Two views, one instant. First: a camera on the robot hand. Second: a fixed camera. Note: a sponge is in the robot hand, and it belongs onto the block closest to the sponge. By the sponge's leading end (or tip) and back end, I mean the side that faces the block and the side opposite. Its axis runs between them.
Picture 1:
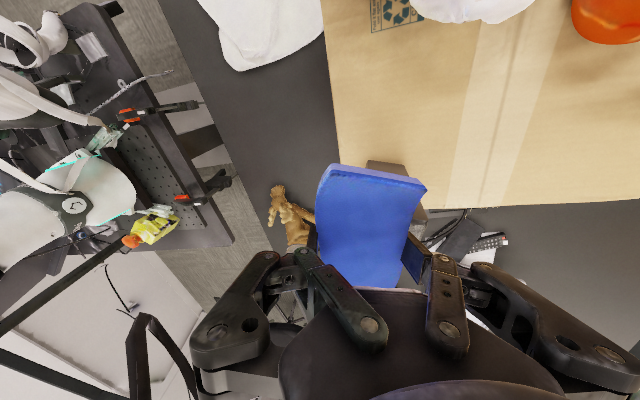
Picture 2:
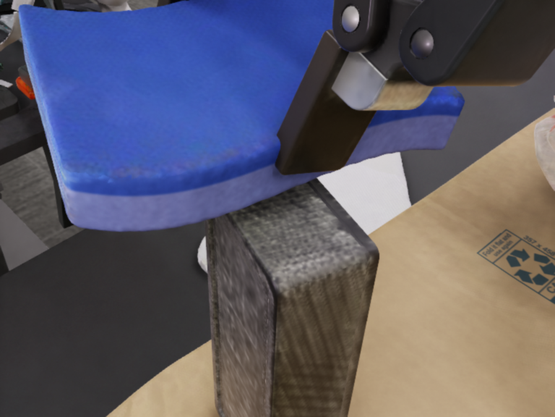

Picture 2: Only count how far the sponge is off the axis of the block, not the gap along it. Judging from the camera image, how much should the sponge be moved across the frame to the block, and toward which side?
13.4 mm toward the right
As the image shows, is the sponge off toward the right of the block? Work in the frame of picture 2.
No
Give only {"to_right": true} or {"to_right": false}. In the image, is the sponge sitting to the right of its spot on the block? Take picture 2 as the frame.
{"to_right": false}
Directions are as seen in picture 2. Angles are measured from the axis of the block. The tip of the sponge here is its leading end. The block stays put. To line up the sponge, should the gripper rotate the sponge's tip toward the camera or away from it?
Rotate the tip 5° toward the camera.
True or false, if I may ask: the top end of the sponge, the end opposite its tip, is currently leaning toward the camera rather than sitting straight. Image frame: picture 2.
True
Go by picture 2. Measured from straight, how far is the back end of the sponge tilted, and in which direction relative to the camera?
5°, toward the camera
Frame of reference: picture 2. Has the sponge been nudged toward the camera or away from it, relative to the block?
Away from it
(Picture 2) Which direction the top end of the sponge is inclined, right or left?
It is inclined to the right.
